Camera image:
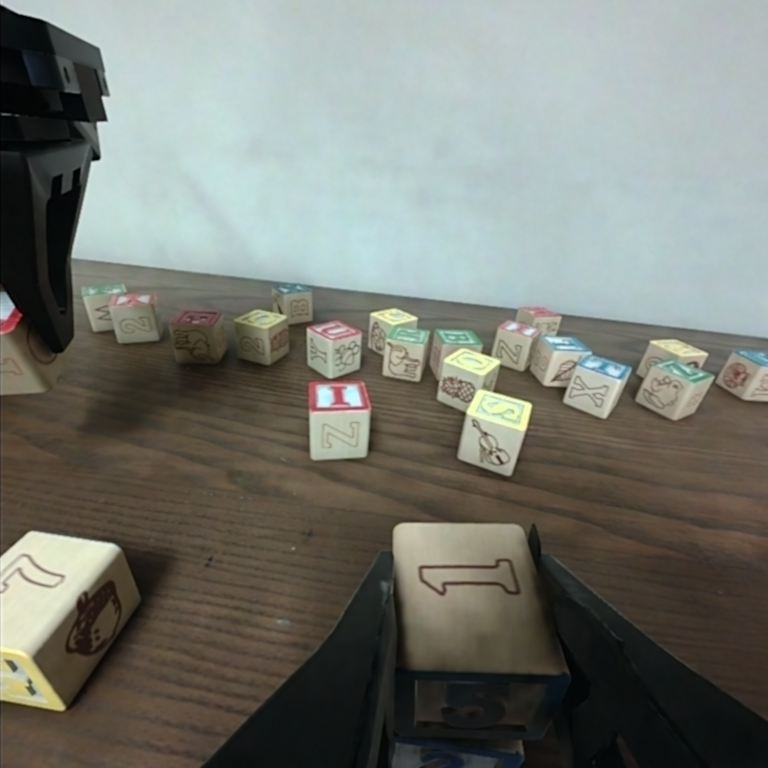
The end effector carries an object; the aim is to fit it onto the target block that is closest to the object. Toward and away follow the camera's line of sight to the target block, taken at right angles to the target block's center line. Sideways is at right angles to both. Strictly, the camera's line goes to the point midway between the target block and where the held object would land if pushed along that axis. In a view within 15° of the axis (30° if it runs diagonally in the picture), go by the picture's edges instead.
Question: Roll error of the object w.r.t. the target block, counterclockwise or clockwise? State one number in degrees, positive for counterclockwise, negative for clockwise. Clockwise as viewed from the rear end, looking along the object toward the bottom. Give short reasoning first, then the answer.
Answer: Across its bottom, its midline runs from (396, 655) to (520, 658)
Matched to the target block, that would run from (396, 651) to (521, 662)
So it's rolled about 3° counterclockwise
=> 3

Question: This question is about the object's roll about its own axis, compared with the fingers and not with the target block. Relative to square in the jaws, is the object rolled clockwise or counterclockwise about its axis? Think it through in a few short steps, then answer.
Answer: Across its bottom, its midline runs from (396, 655) to (520, 658)
Square in the fingers, that would run from (396, 652) to (521, 660)
So it's rolled about 2° counterclockwise
=> counterclockwise

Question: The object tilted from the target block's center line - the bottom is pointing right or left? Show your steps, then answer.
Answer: Bottom at (458, 656)
20 mm back along its center line: (464, 611)
If it were straight, that would be at (474, 608)
The difference has a component of 8.7 px left
At about 5.12 px/mm, that's 8.7 / 5.12 = 1.7 mm
Its rear end leans asin(1.7 / 20) = 5° that way, so its bottom points right
=> right

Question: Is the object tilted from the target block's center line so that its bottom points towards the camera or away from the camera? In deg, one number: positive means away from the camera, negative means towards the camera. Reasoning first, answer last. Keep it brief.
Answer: If it were straight, the object would be seen about 28° from end-on
It's seen about 24° from end-on
Its rear end leans 28 - 24 = 4° towards the camera, so its bottom points away from the camera
=> 4
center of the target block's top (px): (452, 664)
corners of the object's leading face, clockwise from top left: (396, 593), (505, 595), (540, 742), (395, 736)
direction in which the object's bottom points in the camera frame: [0.04, 0.85, 0.52]
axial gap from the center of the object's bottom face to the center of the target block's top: 3.7 mm
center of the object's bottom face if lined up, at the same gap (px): (455, 656)
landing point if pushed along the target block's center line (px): (455, 664)
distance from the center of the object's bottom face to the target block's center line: 0.7 mm
